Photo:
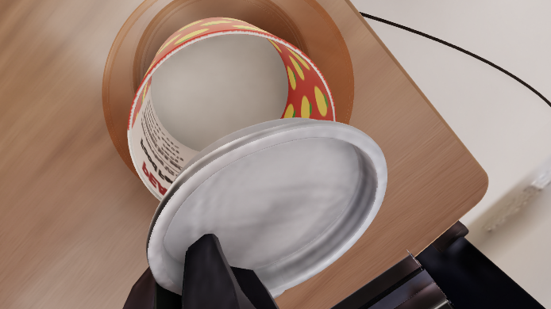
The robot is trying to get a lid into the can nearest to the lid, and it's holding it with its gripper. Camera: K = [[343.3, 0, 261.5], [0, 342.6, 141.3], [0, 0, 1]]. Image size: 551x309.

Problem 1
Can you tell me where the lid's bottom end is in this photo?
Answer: (266, 204)

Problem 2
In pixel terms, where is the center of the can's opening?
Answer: (238, 138)

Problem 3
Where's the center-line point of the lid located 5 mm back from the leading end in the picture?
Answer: (273, 217)

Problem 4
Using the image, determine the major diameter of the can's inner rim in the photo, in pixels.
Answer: 204

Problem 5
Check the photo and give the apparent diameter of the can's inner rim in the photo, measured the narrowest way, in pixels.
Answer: 185

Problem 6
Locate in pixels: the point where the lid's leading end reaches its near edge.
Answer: (242, 125)

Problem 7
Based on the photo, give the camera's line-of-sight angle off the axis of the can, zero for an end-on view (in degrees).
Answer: 24

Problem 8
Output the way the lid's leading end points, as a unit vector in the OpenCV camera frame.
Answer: [-0.36, -0.59, 0.72]

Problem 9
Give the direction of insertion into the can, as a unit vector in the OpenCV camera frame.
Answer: [-0.19, -0.39, 0.90]

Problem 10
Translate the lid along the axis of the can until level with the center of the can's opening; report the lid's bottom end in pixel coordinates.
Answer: (257, 180)

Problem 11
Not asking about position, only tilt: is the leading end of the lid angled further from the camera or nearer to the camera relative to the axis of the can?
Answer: Nearer

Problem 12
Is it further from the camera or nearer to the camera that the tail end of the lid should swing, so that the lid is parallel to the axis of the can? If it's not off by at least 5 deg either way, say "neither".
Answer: Nearer

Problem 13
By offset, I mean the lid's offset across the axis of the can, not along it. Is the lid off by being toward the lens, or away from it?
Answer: Away from the lens, 15.9 mm.

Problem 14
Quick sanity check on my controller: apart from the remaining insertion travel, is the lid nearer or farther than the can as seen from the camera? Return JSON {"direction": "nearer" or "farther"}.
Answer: {"direction": "farther"}

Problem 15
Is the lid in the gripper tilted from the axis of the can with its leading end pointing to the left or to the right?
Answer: Left

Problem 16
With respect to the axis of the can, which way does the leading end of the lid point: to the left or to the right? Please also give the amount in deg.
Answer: 6 deg left

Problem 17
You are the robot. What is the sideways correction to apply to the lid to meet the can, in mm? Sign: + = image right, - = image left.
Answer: -1.2 mm
